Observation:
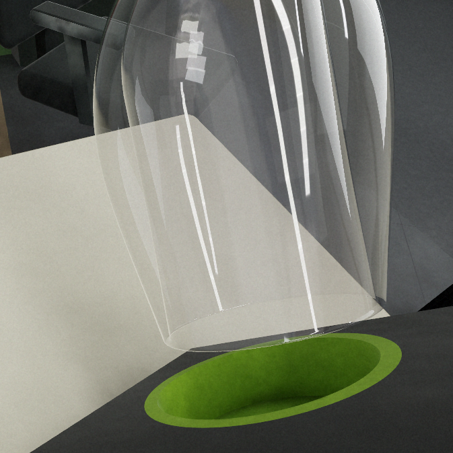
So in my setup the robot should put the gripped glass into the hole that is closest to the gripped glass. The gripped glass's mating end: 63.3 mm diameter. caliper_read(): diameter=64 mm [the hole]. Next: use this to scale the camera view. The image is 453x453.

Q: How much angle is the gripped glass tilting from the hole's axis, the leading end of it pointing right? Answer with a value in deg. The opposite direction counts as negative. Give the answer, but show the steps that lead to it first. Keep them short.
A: Leading end at (263, 320)
50 mm back along its center line: (228, 136)
If it were straight, that would be at (212, 144)
The difference has a component of 18.0 px right
At about 4.15 px/mm, that's 18.0 / 4.15 = 4.3 mm
Its rear end leans asin(4.3 / 50) = 5° that way, so its leading end points left
So: -5
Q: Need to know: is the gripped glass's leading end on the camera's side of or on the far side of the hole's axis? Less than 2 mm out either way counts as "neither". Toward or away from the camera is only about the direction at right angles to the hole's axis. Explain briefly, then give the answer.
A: Leading end at (263, 320), hole at (256, 372)
Gap along the axis ≈ 16.4 mm
Pushed straight in, it lands at (278, 373)
Its miss has a component of 5.6 px towards the camera
Scale that way ≈ 1.03 px/mm
Offset = 5.6 / 1.03 = 5.4 mm
So: Camera's side
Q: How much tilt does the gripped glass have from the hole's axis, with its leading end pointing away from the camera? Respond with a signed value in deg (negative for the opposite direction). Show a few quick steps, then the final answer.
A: Leading end at (263, 320)
50 mm back along its center line: (228, 136)
If it were straight, that would be at (212, 144)
The difference has a component of 1.9 px towards the camera
At about 1.02 px/mm, that's 1.9 / 1.02 = 1.9 mm
Its rear end leans asin(1.9 / 50) = 2° that way, so its leading end points away from the camera
So: 2
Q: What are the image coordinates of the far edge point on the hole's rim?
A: (251, 348)
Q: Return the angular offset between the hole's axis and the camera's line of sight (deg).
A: 73°
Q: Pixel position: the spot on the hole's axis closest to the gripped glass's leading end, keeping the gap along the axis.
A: (241, 322)
